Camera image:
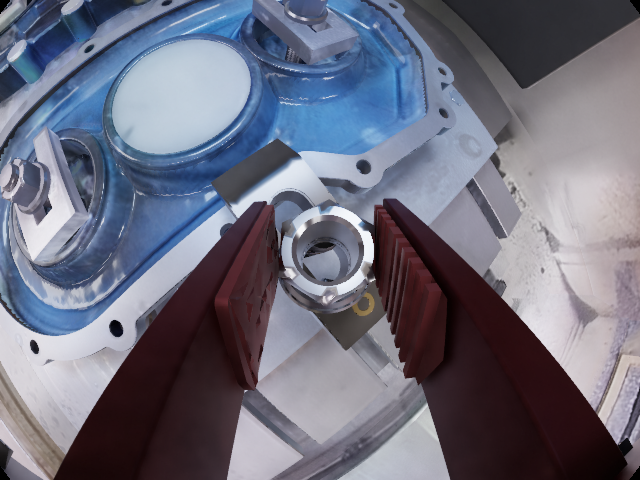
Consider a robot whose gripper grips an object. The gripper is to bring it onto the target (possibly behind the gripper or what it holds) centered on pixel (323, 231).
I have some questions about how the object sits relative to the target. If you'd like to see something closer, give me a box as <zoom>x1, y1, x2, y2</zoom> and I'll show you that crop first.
<zoom>220, 170, 390, 340</zoom>
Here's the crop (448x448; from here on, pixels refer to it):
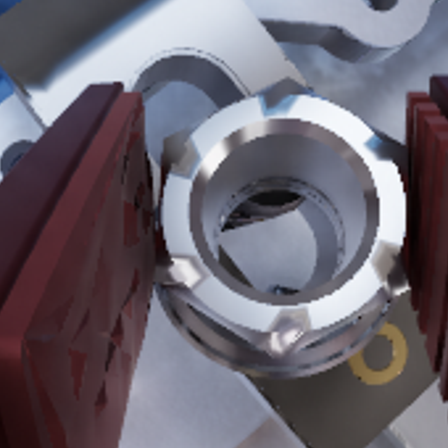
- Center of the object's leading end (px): (278, 249)
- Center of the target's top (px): (271, 161)
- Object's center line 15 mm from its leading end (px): (281, 228)
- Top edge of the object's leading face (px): (277, 127)
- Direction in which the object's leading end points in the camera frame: [0.00, 0.23, 0.97]
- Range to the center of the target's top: 9.6 cm
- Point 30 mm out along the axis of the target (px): (349, 115)
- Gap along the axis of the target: 5.8 mm
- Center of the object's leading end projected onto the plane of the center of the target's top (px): (267, 250)
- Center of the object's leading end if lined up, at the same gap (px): (282, 154)
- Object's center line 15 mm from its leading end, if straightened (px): (314, 245)
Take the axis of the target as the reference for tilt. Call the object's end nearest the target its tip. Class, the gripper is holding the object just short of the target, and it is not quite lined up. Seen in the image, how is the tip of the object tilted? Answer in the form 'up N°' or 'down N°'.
down 7°
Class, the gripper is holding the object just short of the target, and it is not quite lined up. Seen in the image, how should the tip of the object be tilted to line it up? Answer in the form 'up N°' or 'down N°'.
up 7°
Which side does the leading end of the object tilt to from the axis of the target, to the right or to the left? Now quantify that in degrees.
13° right
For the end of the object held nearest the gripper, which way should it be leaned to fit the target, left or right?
right
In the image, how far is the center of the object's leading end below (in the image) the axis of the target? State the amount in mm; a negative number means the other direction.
12.0
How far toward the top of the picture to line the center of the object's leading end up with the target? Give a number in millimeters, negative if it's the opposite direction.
12.0
